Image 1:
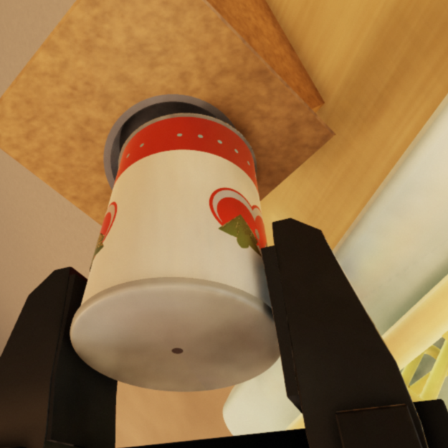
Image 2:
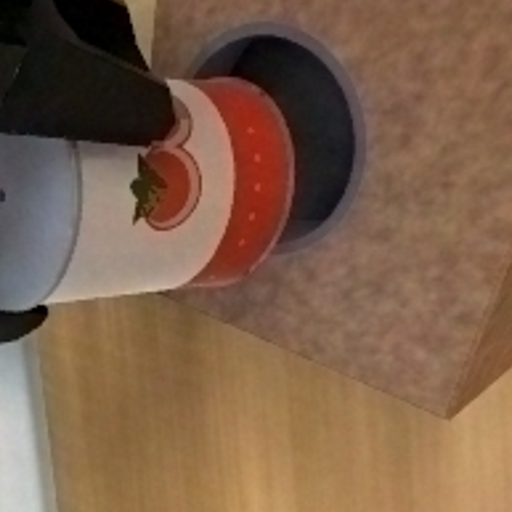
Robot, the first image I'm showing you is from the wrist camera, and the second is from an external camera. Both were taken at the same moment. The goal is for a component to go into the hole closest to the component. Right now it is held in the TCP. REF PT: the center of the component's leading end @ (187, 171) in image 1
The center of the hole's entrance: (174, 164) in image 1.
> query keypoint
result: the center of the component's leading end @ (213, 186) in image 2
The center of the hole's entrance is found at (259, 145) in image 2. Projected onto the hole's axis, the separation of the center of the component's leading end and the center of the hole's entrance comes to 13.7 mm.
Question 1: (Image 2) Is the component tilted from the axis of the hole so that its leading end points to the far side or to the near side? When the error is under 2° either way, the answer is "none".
none
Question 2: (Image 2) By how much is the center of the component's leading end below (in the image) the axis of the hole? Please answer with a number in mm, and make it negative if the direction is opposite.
3.5
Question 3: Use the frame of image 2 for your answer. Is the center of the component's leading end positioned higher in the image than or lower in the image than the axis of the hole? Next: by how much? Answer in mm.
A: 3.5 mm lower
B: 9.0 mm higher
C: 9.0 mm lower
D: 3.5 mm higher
A
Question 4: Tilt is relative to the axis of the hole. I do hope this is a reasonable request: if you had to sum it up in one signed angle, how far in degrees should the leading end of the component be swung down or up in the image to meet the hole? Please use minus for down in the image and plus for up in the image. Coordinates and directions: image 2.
+17°
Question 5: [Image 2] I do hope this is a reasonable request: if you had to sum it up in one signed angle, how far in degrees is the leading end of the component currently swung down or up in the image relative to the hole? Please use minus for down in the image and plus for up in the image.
-17°
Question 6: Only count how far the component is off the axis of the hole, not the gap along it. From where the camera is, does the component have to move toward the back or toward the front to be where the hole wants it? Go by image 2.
front
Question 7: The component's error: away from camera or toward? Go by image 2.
Away from the camera.
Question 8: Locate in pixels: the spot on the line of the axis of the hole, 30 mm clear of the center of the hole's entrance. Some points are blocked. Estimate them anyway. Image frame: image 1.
(168, 202)
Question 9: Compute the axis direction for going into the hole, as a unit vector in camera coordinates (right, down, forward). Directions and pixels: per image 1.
[0.00, -0.36, 0.93]
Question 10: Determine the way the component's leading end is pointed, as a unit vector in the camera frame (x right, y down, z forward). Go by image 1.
[0.02, -0.62, 0.79]
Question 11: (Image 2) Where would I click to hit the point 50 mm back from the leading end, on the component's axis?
(39, 194)
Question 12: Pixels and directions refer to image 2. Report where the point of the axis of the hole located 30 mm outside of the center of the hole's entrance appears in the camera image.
(177, 186)
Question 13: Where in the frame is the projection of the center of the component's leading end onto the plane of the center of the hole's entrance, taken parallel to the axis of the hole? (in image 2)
(249, 167)
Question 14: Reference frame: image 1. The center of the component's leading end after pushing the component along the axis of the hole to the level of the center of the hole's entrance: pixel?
(188, 156)
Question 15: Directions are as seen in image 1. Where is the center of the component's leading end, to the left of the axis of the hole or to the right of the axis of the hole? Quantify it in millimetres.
Right, 4.9 mm
